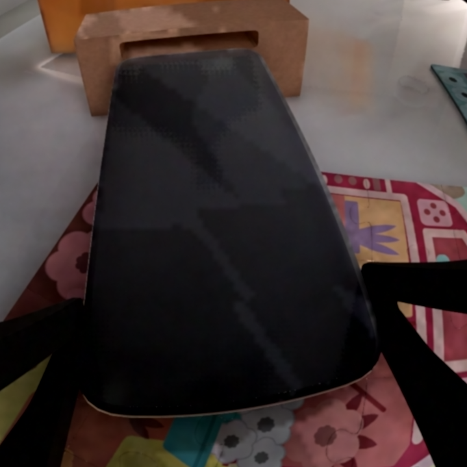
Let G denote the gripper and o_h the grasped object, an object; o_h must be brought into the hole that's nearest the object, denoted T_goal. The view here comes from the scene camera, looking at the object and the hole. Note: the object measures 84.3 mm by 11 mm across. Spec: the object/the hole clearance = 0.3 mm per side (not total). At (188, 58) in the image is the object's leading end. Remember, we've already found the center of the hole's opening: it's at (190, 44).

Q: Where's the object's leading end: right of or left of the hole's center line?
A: left
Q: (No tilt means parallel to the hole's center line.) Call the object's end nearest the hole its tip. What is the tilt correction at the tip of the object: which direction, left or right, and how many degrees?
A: Left, 2°
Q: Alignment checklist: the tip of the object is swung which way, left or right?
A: right
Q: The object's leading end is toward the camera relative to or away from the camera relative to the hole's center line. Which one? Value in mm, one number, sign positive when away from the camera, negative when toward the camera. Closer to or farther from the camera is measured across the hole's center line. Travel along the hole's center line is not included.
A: 5.8
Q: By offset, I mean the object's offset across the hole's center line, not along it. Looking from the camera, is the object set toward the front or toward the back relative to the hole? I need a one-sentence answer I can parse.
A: It is set toward the back.
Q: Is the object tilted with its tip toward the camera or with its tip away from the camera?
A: It's tilted 3° with its tip toward the camera.
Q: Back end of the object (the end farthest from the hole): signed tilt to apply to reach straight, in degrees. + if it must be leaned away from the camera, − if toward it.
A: -3°
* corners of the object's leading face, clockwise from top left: (126, 56), (246, 46), (246, 61), (129, 71)
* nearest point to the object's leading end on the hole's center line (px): (191, 48)
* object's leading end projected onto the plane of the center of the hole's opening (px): (186, 54)
